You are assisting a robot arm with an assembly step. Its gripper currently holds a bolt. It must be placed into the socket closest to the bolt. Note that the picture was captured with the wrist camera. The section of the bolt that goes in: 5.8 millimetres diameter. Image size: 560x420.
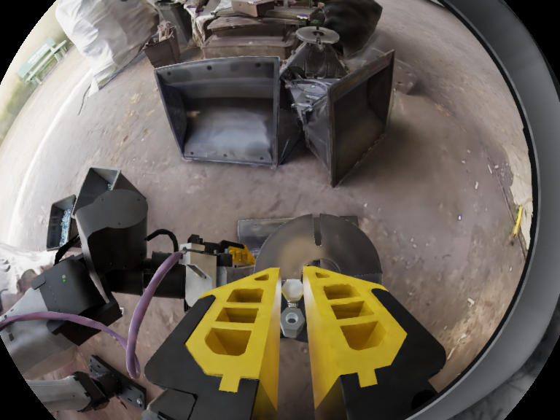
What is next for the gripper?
Tilt the bolt's tail end 3.0 degrees toward the bottom of the picture, pivoting on its leading end. Shift the bolt 0.6 mm to the left and 4.1 mm toward the bottom of the picture. Then guide it straight in.
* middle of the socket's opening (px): [291, 318]
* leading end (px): [292, 304]
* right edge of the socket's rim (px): [297, 318]
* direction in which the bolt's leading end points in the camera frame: [0.05, 0.71, 0.70]
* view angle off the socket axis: 12.8 degrees
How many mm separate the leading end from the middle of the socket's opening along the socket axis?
Can't tell exactly from nearly end-on: about 5 to 20 mm. A look from the side would help.
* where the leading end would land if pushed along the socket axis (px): [292, 312]
